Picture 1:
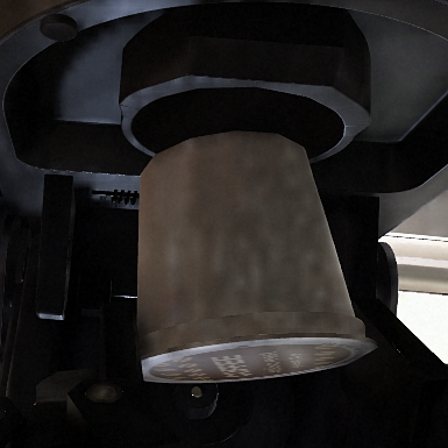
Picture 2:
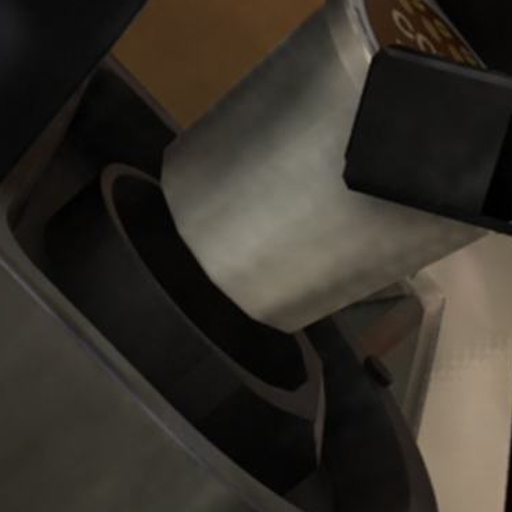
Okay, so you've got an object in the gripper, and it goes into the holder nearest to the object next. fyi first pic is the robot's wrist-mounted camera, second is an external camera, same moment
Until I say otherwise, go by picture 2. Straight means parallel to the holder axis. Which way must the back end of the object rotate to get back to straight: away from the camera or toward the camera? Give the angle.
Away from the camera, 7°
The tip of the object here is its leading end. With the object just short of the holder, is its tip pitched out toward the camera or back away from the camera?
Back away from the camera
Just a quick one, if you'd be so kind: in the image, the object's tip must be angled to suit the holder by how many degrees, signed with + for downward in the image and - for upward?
+5°
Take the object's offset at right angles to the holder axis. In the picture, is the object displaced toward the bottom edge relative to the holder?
No
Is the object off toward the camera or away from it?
away
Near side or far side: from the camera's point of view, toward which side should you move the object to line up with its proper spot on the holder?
Near side
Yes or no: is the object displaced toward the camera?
No
